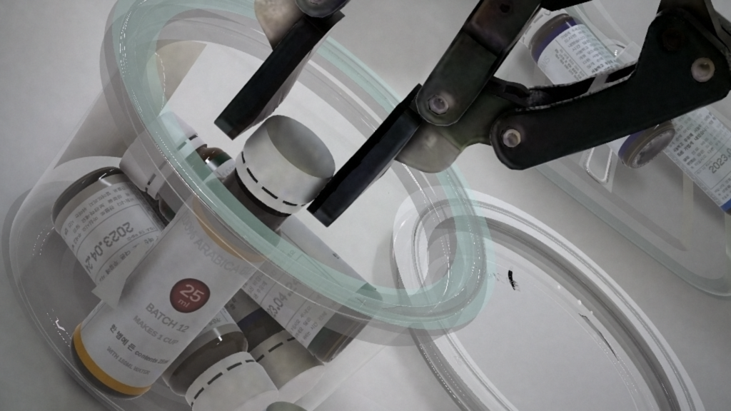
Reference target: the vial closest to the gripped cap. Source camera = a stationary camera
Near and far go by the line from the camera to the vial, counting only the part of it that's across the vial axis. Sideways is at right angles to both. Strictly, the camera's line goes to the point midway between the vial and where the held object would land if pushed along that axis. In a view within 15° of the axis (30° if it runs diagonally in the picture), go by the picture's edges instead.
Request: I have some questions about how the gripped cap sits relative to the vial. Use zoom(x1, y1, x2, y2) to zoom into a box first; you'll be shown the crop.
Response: zoom(210, 150, 320, 260)
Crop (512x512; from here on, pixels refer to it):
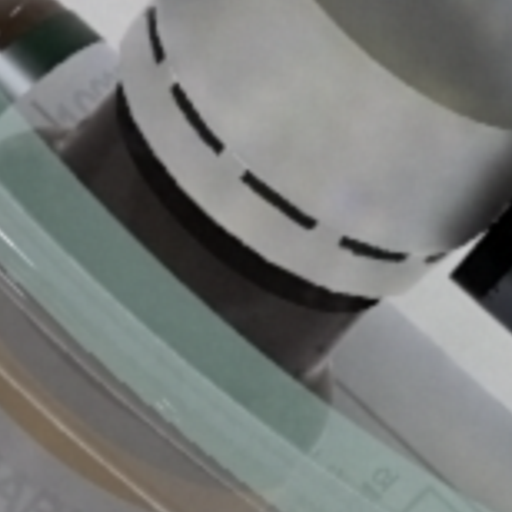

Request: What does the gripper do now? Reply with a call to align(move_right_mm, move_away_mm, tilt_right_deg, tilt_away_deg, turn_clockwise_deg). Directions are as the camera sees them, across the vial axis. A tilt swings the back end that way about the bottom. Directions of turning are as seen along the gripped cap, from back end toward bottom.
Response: align(0.2, 1.6, 1, 0, 0)
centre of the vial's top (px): (254, 183)
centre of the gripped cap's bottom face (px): (275, 153)
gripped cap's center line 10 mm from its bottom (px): (387, 26)
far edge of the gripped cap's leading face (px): (336, 86)
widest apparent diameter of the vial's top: 339 px
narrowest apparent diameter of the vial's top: 157 px
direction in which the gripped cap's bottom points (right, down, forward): [-0.60, 0.66, 0.45]
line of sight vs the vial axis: 62.4 degrees
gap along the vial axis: 3.0 mm
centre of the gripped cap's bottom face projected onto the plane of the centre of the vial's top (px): (242, 191)
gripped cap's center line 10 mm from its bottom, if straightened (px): (388, 27)
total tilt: 0.6 degrees
